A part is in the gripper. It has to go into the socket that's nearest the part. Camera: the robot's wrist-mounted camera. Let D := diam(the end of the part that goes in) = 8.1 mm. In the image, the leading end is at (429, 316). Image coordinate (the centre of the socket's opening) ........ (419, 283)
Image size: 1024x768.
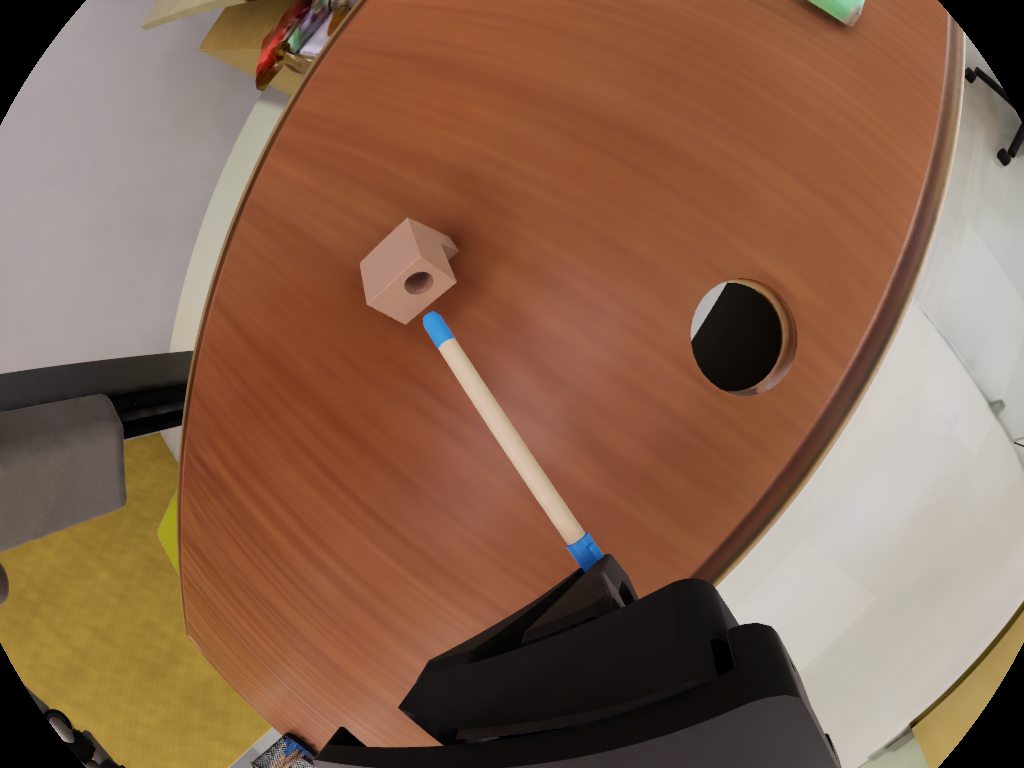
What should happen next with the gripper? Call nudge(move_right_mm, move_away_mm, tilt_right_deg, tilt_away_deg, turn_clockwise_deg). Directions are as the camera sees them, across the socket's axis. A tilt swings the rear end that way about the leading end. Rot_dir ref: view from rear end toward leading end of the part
nudge(0.3, 2.8, -13, -15, 0)
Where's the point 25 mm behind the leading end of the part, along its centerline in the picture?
(461, 366)
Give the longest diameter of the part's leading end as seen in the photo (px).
18
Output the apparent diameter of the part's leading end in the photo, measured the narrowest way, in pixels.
7
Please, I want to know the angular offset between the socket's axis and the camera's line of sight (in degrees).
43.7
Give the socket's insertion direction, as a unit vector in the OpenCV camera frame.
[-0.36, -0.81, 0.47]
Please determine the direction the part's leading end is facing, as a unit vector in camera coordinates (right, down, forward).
[-0.55, -0.81, 0.18]
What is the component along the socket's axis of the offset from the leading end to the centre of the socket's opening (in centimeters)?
2.29
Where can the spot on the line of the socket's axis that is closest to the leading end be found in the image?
(431, 320)
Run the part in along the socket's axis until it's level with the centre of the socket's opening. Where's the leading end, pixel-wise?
(417, 279)
